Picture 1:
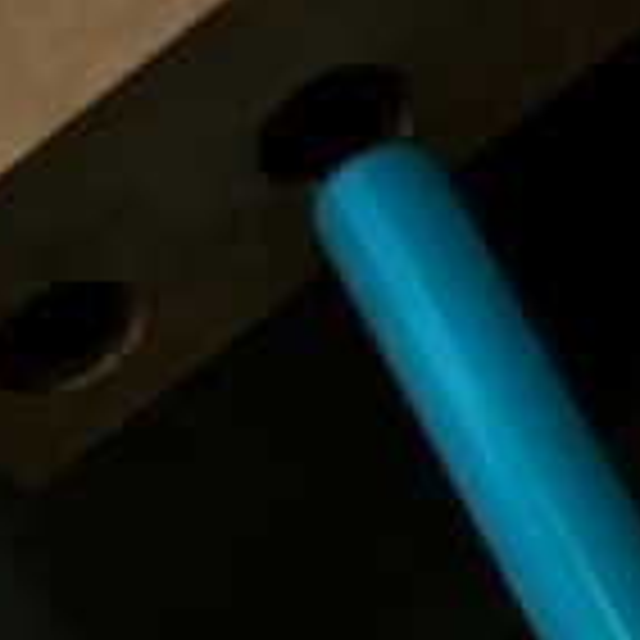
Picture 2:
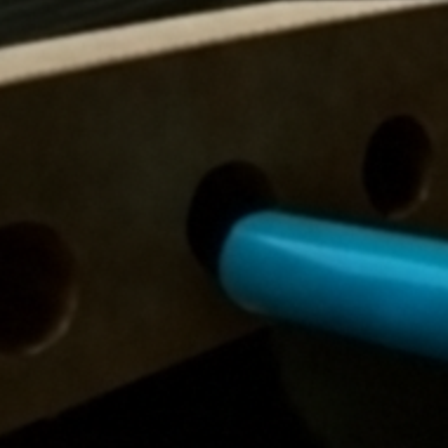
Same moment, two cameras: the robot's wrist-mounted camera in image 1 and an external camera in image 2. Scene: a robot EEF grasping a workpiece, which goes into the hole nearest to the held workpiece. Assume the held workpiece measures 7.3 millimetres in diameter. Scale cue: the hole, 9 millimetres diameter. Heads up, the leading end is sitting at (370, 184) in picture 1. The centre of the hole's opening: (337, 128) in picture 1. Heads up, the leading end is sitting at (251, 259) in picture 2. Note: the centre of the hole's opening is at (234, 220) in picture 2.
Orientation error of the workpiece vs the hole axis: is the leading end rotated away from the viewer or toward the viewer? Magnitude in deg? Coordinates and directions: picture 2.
0 degrees
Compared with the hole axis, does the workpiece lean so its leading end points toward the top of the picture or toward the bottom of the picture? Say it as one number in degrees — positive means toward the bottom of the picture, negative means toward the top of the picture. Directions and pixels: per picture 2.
0
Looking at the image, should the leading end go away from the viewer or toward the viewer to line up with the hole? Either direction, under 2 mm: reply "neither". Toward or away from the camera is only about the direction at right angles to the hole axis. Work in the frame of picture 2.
neither
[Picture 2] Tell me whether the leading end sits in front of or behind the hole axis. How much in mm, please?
behind, 0.5 mm
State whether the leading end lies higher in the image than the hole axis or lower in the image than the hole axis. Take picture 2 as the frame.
lower
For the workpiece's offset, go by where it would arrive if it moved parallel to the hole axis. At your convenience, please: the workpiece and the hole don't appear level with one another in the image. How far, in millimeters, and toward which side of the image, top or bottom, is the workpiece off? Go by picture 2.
Toward the bottom, 2.6 mm
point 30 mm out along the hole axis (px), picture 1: (587, 572)
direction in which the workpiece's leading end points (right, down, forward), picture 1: [-0.45, -0.80, 0.40]
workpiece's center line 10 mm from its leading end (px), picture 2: (345, 280)
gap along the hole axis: 2.1 mm
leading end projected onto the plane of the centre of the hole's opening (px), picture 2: (233, 255)
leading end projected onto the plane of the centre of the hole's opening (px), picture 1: (353, 155)
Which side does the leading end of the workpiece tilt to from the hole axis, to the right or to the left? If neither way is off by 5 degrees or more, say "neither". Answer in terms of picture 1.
neither
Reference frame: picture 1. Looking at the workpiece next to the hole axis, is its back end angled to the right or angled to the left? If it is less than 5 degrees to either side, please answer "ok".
ok
